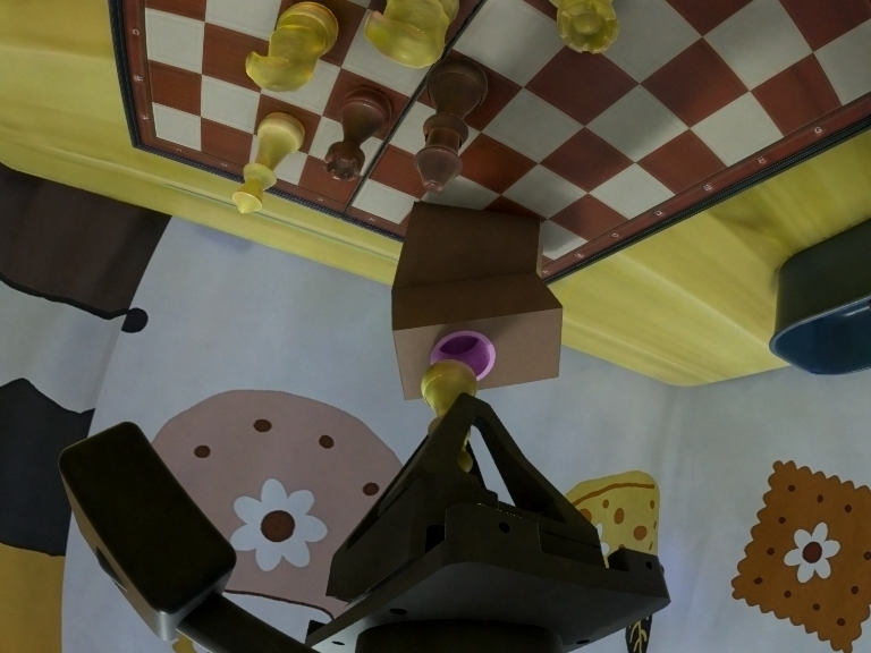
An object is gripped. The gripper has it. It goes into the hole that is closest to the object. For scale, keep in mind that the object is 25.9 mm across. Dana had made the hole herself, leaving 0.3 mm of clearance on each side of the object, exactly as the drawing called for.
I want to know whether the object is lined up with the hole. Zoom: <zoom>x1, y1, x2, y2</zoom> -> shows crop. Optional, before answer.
<zoom>350, 300, 520, 470</zoom>
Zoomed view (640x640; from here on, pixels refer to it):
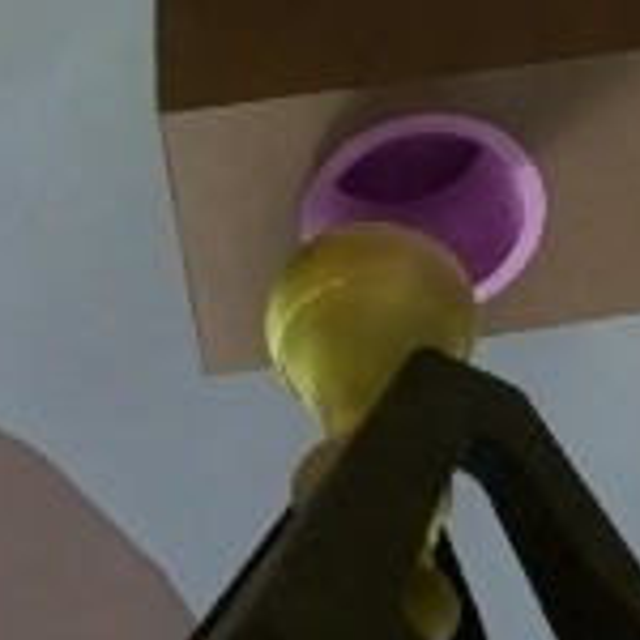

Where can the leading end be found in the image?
(372, 300)

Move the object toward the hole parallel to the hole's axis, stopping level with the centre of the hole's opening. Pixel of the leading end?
(362, 254)

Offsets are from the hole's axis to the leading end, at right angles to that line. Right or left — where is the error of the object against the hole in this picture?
Left

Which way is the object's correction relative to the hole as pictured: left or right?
Right

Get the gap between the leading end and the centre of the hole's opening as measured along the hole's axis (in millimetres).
10.0 mm

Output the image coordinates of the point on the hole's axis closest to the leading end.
(436, 266)

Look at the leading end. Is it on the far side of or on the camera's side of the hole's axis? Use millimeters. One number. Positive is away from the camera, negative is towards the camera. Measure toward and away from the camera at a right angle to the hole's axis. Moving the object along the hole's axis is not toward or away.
+2.8

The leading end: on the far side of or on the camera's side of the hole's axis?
far side

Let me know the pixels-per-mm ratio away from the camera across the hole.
6.4

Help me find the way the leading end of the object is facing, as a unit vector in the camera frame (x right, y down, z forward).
[0.03, -0.51, 0.86]

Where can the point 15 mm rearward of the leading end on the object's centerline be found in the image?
(372, 378)

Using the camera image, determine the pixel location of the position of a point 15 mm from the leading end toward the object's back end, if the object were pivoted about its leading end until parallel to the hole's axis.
(388, 376)

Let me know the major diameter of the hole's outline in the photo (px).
207 px

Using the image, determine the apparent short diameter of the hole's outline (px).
169 px

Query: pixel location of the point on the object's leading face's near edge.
(351, 219)

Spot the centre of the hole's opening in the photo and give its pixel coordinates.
(423, 221)
